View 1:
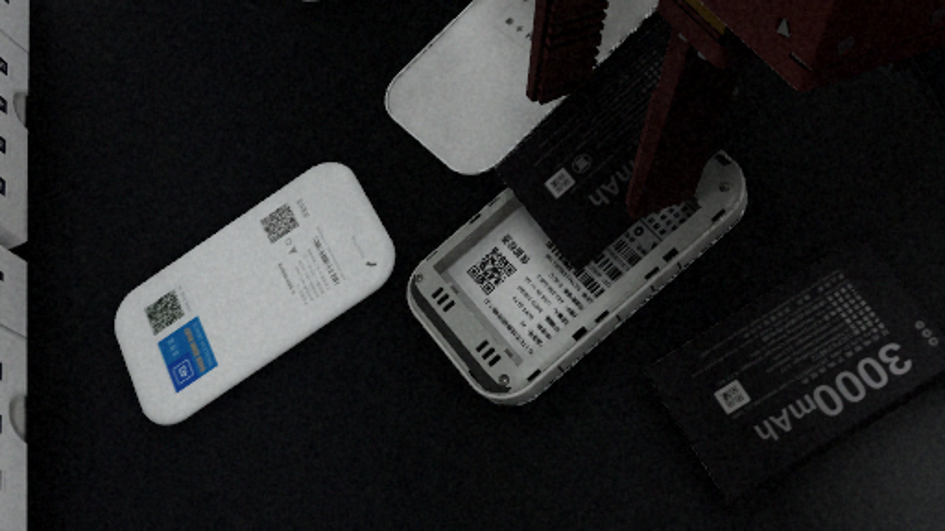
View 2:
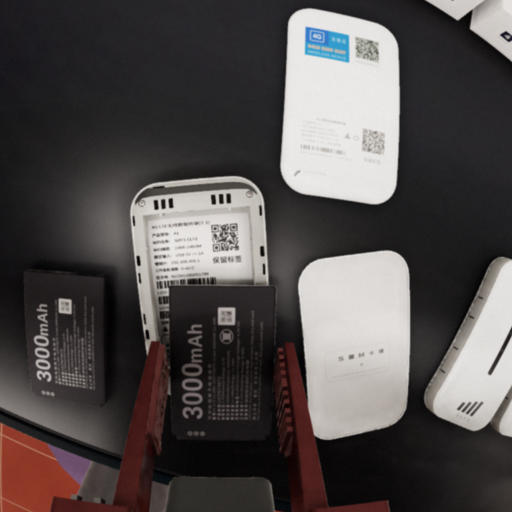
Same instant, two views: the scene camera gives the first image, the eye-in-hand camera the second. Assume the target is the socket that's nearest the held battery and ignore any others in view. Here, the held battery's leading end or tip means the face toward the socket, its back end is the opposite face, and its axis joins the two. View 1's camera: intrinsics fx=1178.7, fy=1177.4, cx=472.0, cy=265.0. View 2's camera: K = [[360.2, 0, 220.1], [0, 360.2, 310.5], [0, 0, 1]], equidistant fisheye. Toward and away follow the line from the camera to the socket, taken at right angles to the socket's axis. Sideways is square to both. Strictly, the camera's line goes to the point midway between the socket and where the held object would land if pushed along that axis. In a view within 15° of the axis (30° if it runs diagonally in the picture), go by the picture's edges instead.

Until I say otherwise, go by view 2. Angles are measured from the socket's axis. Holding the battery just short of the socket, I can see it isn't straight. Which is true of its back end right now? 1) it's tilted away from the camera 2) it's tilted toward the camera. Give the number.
2
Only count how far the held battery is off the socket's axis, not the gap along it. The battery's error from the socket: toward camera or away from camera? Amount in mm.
Away from camera, 32 mm.
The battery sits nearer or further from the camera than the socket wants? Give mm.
Further, 32 mm.
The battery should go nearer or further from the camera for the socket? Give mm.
Nearer, 32 mm.
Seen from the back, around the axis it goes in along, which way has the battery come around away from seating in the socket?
Clockwise
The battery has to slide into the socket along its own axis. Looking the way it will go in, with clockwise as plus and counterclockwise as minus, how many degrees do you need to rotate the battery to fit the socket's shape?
-5°
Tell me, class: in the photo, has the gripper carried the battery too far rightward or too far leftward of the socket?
It has carried it too far rightward.
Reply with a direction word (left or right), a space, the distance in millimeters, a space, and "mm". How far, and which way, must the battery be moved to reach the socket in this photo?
left 12 mm
